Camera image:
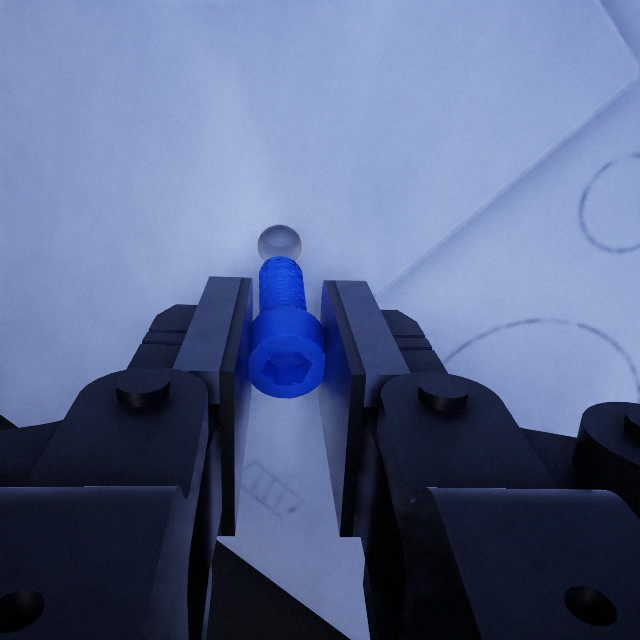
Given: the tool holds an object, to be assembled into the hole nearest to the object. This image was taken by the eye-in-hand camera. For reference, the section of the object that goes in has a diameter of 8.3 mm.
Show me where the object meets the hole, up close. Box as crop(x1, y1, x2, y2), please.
crop(180, 210, 380, 410)
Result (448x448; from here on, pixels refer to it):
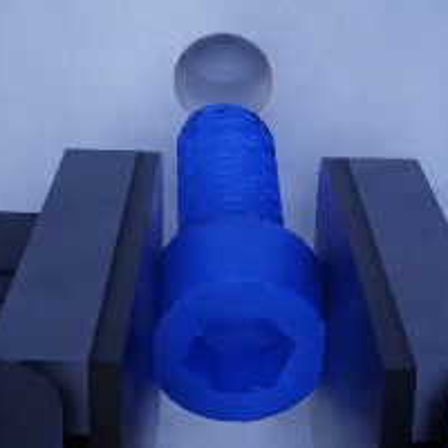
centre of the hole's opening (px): [223, 81]
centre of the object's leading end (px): [225, 144]
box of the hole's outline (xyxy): [174, 34, 271, 127]
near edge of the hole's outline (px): [224, 34]
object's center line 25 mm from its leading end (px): [239, 324]
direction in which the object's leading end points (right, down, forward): [-0.09, -0.58, 0.81]
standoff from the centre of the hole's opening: 11.1 mm
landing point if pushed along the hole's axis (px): [226, 103]
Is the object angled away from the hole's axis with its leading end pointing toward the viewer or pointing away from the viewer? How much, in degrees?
toward, 11 deg
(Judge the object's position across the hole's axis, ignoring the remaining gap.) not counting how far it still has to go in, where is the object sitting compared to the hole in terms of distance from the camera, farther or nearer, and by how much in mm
farther, 2.1 mm
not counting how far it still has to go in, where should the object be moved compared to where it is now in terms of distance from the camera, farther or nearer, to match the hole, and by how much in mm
nearer, 2.1 mm
